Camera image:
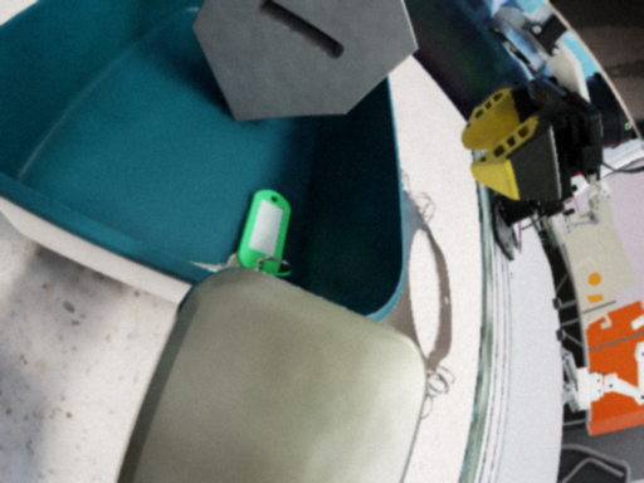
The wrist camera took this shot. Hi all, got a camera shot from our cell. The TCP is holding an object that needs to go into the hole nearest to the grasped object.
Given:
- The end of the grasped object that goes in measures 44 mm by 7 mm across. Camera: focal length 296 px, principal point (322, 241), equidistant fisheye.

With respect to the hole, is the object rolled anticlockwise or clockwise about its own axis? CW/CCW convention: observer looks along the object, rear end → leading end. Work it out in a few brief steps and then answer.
Across its leading end, its midline runs from (237, 260) to (411, 337)
Matched to the hole, that would run from (243, 254) to (398, 338)
So it's rolled about 12° anticlockwise
So: Anticlockwise
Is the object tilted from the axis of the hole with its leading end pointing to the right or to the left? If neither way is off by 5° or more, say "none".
Right
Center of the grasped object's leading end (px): (333, 304)
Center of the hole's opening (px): (300, 28)
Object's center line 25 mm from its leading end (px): (285, 452)
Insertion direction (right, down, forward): [0.10, -0.86, 0.50]
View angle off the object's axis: 71°
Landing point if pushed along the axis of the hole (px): (353, 31)
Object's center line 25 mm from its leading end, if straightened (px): (317, 458)
